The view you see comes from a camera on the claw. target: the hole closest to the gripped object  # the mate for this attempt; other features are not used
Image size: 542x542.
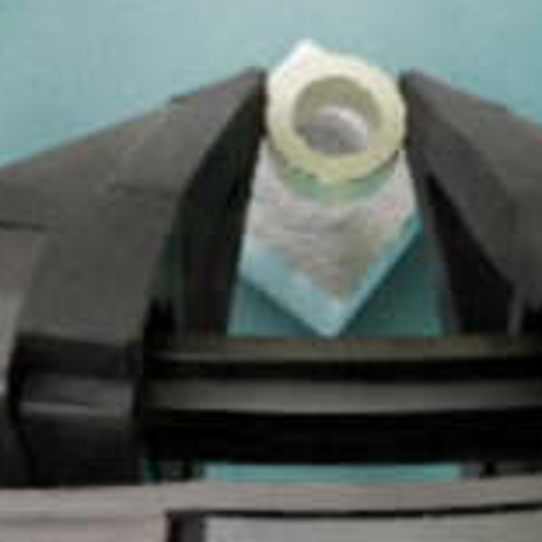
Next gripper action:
Tilt the gripped object's top 2° away from the camera, pivoting on its leading end. Move the gripped object 4.2 mm left and 3.6 mm away from the camera. Then slide it straight in.
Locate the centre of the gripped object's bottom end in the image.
[332, 143]
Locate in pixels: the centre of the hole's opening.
[308, 166]
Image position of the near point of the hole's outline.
[299, 226]
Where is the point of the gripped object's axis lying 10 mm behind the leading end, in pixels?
[336, 120]
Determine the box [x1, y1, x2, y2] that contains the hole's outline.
[243, 109, 373, 226]
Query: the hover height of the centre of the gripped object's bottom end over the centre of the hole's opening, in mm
19.3 mm
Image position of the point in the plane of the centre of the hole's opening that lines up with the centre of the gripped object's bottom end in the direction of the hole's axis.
[326, 184]
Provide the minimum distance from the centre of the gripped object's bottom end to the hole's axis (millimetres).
5.5 mm
